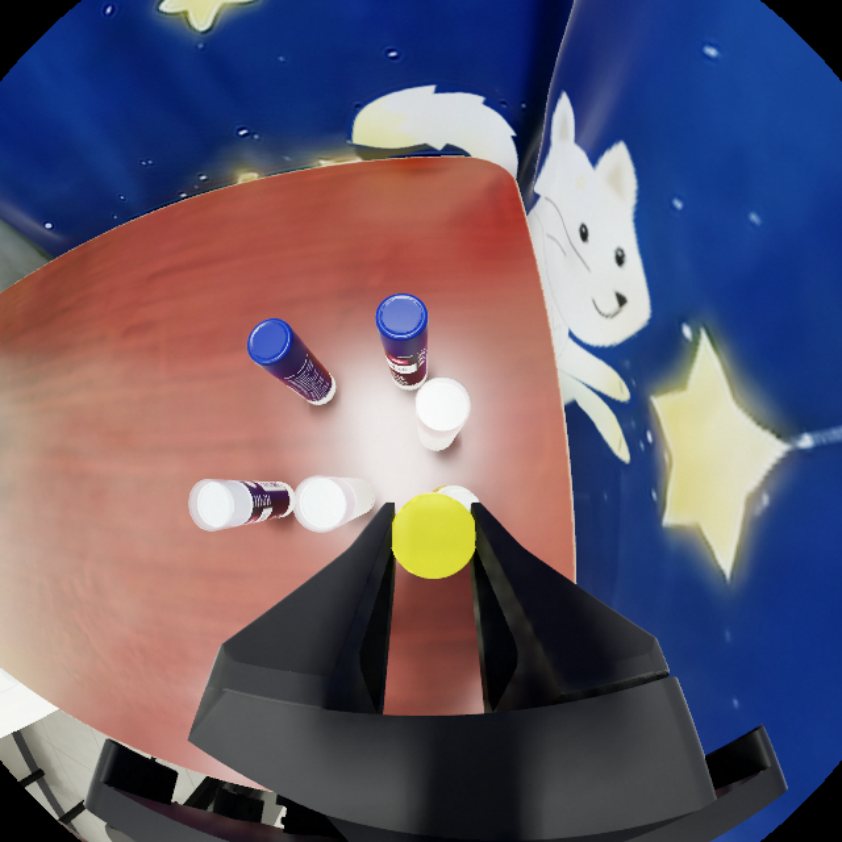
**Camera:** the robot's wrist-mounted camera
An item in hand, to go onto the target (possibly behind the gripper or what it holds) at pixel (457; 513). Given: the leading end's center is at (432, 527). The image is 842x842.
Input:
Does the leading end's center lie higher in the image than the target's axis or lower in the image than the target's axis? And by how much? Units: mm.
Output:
Lower, 2.0 mm
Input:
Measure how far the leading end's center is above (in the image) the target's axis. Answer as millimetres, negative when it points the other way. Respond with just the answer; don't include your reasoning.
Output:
-2.0
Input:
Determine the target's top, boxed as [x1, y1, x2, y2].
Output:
[431, 488, 482, 538]
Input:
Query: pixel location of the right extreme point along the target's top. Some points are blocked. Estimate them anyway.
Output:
(482, 513)
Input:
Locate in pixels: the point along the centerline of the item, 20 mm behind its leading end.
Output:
(433, 535)
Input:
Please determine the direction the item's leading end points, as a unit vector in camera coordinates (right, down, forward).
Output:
[0.01, 0.17, 0.99]
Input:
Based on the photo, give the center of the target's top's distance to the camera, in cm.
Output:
16.5 cm
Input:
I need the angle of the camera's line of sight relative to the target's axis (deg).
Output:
7°
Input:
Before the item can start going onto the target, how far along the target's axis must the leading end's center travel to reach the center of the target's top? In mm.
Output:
Can't tell exactly from nearly end-on: probably 25 to 43 mm. A side view would help.
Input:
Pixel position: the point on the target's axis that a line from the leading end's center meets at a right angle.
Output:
(465, 521)
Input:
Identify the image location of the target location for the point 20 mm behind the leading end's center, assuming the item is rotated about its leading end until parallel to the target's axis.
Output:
(433, 535)
